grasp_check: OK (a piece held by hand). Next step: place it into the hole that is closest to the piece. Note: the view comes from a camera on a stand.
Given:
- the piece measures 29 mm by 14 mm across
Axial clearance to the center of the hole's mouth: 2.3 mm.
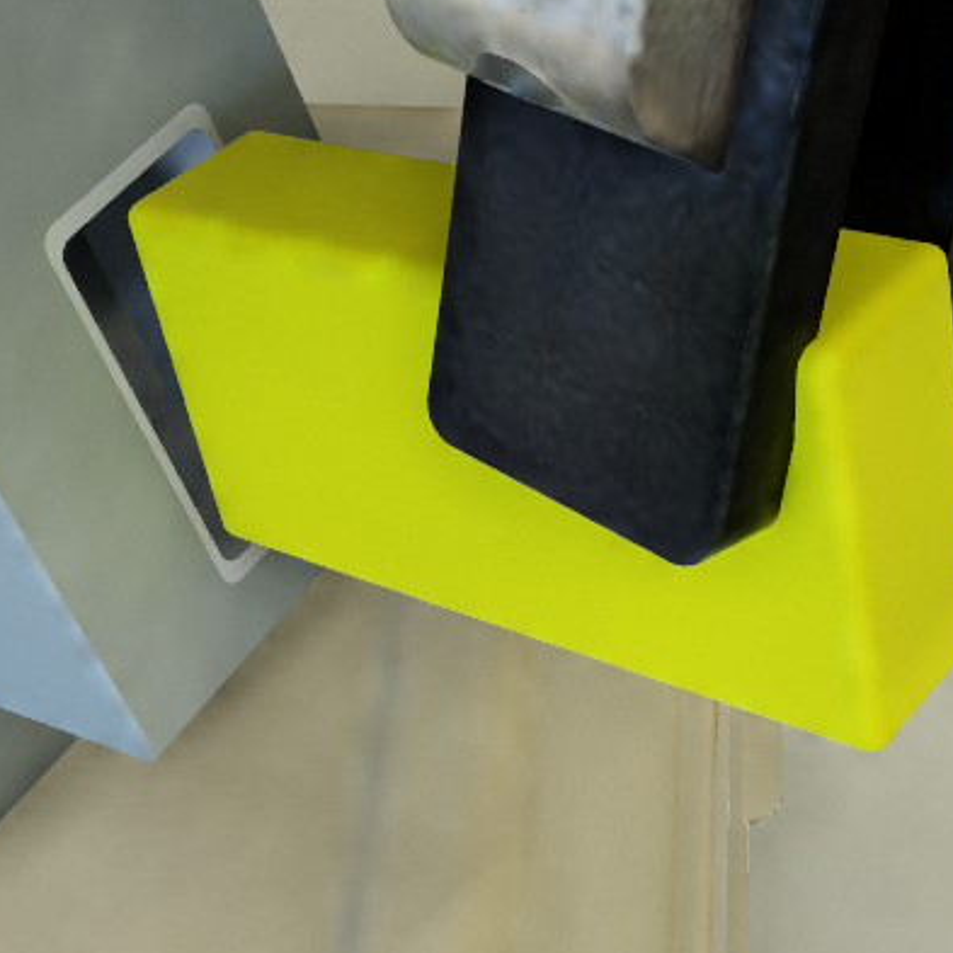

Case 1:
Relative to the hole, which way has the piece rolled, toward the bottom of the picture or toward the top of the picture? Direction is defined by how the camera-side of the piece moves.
Up
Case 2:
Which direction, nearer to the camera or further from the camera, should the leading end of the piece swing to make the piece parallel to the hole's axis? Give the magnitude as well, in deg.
Further, 1°
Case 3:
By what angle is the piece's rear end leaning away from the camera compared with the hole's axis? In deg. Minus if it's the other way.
1
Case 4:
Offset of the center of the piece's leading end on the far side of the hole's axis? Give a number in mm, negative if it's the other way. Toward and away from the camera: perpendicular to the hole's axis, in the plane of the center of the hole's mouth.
0
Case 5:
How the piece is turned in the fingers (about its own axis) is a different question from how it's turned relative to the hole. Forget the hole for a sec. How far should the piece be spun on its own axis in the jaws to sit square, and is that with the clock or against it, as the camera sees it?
15 degrees with the clock
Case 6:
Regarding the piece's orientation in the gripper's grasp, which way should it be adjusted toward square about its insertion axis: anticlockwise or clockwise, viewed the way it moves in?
Clockwise
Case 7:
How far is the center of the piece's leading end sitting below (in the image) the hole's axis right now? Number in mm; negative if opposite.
-1
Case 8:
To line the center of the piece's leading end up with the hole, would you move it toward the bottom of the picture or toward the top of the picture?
Down
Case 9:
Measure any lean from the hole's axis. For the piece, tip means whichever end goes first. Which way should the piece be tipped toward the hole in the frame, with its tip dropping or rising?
dropping
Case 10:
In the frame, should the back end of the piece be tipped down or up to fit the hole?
up
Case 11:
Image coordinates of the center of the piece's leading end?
(235,334)
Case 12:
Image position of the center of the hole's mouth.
(215,350)
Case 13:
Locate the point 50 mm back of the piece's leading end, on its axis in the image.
(795,477)
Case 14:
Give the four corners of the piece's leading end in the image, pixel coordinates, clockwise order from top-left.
(116,207), (250,122), (338,445), (220,538)
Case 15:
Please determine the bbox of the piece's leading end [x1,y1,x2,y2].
[116, 122, 338, 538]
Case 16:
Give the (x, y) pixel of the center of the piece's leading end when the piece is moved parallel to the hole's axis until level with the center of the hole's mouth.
(214,331)
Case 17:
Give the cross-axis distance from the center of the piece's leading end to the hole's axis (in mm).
2 mm
